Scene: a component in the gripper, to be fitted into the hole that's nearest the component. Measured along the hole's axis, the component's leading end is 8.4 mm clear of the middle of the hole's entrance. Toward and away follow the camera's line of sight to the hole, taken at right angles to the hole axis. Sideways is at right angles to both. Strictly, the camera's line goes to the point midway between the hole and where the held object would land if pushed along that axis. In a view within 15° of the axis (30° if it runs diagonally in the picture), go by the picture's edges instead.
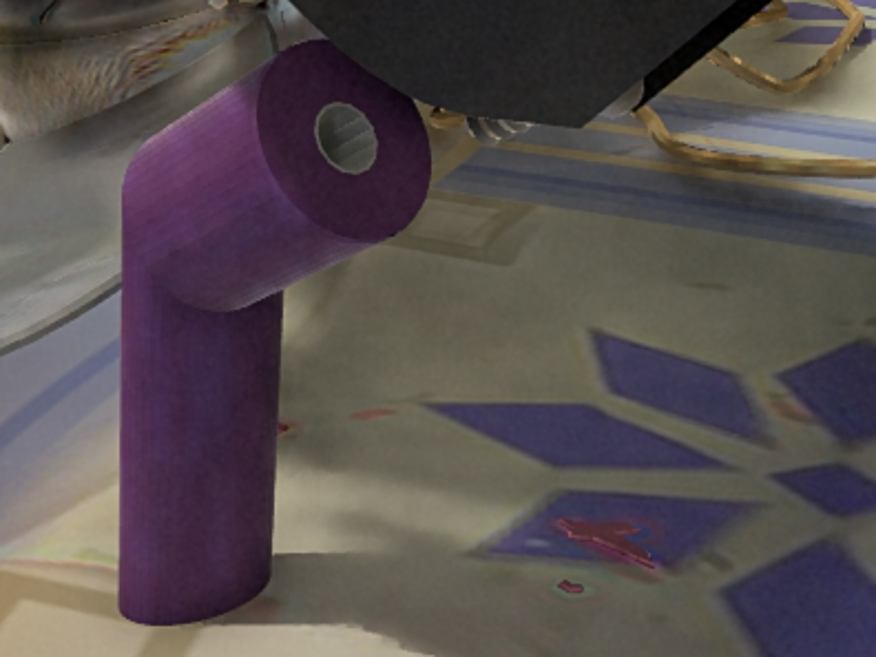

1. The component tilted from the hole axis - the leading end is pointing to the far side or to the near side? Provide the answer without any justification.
near side
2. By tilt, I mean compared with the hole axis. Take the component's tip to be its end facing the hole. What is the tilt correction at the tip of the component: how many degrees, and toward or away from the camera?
11° away from the camera
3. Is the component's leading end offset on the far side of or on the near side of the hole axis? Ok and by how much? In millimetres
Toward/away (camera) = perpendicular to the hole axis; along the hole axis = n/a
4.5 mm to the far side
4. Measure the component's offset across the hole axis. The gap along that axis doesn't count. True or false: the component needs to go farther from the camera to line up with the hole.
False
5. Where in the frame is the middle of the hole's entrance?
[346, 137]
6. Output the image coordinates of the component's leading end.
[464, 129]
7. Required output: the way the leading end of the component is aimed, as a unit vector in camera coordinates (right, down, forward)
[-0.62, 0.31, 0.72]
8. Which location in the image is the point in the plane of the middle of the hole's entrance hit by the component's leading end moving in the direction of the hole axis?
[402, 161]
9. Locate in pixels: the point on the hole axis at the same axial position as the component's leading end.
[405, 104]
